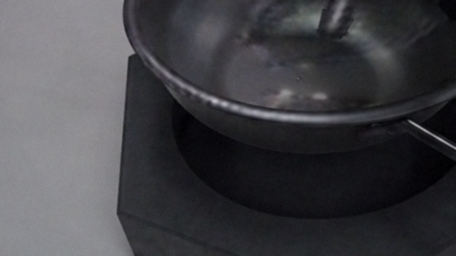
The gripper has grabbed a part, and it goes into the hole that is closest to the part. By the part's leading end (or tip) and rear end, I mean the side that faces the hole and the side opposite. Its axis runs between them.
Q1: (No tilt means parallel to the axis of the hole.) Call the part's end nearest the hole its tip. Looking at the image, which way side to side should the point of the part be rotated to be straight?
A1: Right
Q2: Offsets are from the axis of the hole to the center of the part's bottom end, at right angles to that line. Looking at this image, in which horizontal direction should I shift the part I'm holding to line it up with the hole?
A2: To the right.
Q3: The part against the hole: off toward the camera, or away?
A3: away
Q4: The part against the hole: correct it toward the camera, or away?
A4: toward the camera
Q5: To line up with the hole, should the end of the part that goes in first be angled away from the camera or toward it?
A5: away
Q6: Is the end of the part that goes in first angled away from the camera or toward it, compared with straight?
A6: toward
